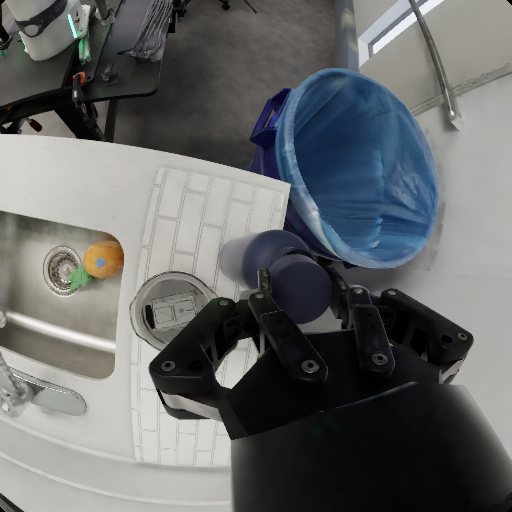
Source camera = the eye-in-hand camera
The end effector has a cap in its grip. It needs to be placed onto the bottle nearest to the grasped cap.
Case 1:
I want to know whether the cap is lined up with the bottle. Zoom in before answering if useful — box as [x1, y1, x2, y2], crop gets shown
[220, 210, 330, 320]
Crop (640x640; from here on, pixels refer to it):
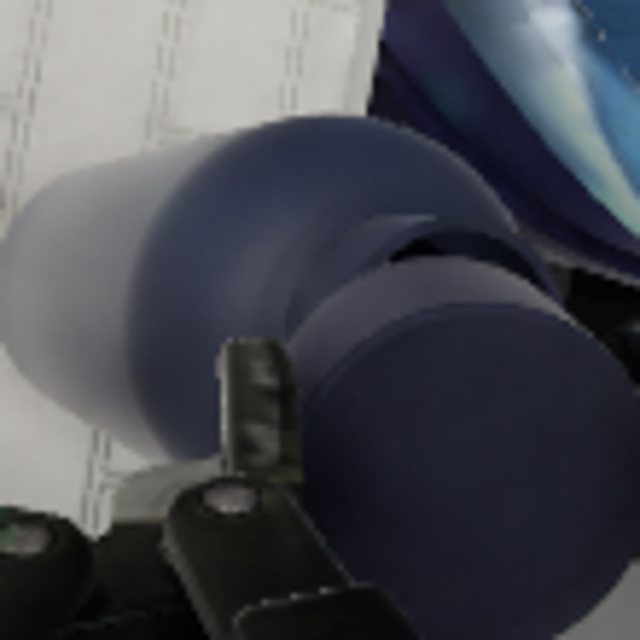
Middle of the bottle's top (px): (457, 345)
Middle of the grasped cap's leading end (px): (432, 420)
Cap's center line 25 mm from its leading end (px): (470, 487)
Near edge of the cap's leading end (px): (271, 377)
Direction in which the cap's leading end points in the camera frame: [-0.02, -0.19, 0.98]
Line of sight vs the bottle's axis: 27 degrees
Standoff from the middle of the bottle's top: 17 mm
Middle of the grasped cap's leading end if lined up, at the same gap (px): (516, 354)
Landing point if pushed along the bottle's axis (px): (379, 405)
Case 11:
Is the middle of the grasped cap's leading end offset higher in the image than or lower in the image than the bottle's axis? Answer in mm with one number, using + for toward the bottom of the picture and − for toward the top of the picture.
+10
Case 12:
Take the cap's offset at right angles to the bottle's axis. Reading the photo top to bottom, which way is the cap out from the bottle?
Toward the bottom
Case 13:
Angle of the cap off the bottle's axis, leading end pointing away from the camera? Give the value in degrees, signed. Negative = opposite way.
+13
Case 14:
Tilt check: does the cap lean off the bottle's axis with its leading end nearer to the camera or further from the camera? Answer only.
Further
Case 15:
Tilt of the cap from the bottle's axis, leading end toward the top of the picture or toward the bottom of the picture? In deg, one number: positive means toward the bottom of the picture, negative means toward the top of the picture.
-13
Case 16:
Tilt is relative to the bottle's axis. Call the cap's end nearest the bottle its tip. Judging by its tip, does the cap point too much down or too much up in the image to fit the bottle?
up
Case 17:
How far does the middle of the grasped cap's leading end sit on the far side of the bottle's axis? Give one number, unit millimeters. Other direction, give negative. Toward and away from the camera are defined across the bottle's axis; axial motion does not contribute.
-10
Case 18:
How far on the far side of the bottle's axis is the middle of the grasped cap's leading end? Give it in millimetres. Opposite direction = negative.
-10
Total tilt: 18 degrees
